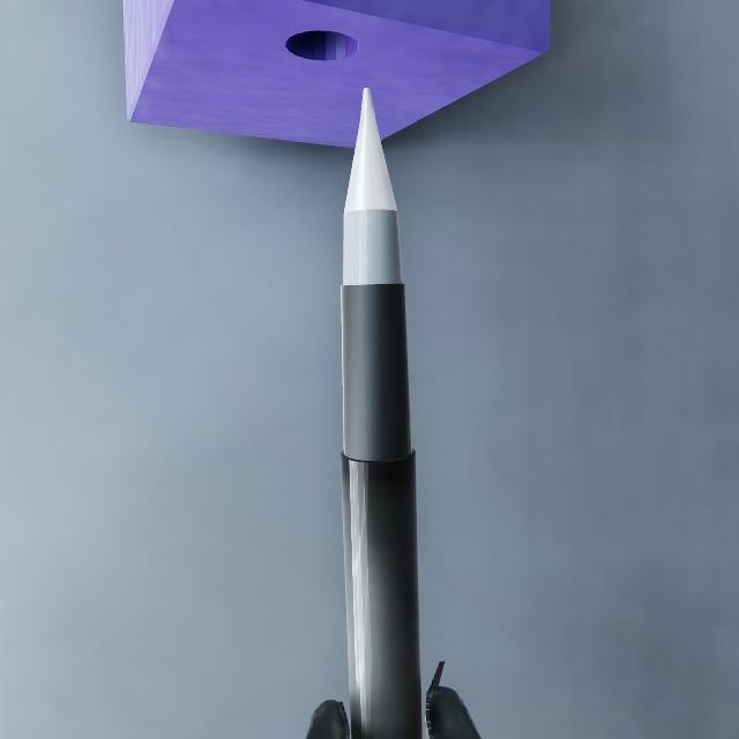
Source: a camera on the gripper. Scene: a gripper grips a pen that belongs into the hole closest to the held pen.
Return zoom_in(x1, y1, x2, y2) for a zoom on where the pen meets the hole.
zoom_in(170, 0, 550, 380)
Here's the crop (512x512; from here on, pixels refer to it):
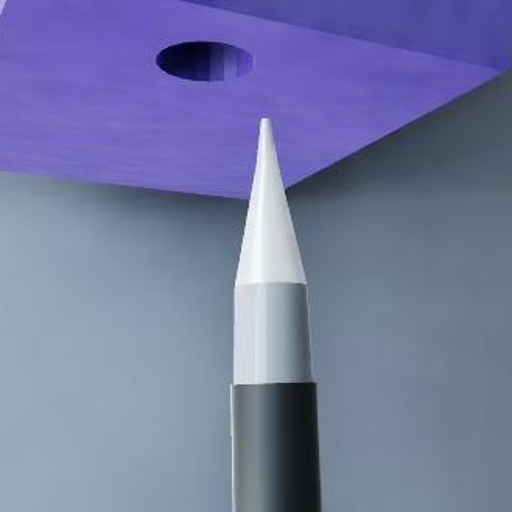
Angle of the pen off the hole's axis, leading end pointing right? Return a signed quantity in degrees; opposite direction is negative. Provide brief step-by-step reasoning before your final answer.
Leading end at (265, 119)
30 mm back along its center line: (275, 446)
If it were straight, that would be at (266, 447)
The difference has a component of 9.5 px right
At about 10.48 px/mm, that's 9.5 / 10.48 = 0.9 mm
Its back end leans asin(0.9 / 30) = 2° that way, so its leading end points left
Answer: -2
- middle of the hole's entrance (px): (205, 62)
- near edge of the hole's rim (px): (203, 41)
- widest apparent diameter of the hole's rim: 98 px
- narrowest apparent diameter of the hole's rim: 40 px
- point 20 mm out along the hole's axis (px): (207, 286)
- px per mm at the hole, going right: 11.0
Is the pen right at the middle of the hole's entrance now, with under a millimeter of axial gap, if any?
no
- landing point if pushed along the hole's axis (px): (265, 62)
